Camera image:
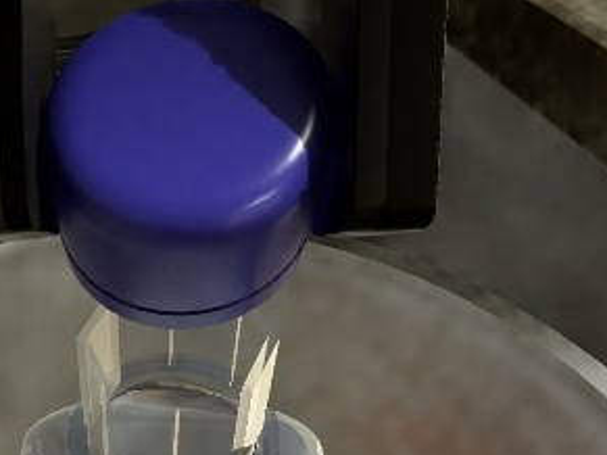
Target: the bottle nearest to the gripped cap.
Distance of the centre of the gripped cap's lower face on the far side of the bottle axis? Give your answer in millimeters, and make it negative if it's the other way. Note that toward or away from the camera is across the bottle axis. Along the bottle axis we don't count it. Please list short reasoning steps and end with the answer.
Bottom at [182, 217], bottle at [175, 338]
Gap along the axis ≈ 11.0 mm
Pushed straight on, it lands at [179, 284]
Its miss has a component of 53.8 px farther from the camera
Scale that way ≈ 4.95 px/mm
Offset = 53.8 / 4.95 = 10.9 mm
Answer: +10.9
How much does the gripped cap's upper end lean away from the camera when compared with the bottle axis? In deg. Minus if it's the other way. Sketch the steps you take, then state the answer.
If it were straight, the gripped cap would be seen about 55° from end-on
It's seen about 32° from end-on
Its upper end leans 55 - 32 = 23° closer to the camera, so its bottom points farther from the camera
Answer: -23
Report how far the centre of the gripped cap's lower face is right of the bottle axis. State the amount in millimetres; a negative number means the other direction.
+0.2
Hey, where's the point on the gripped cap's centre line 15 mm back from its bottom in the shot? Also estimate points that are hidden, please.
[184, 143]
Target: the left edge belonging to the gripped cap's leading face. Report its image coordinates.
[61, 219]
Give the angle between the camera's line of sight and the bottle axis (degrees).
46
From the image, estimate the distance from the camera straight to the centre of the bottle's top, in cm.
10.5 cm
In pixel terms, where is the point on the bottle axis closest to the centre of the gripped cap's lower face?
[178, 271]
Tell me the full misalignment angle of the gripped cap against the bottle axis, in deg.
23
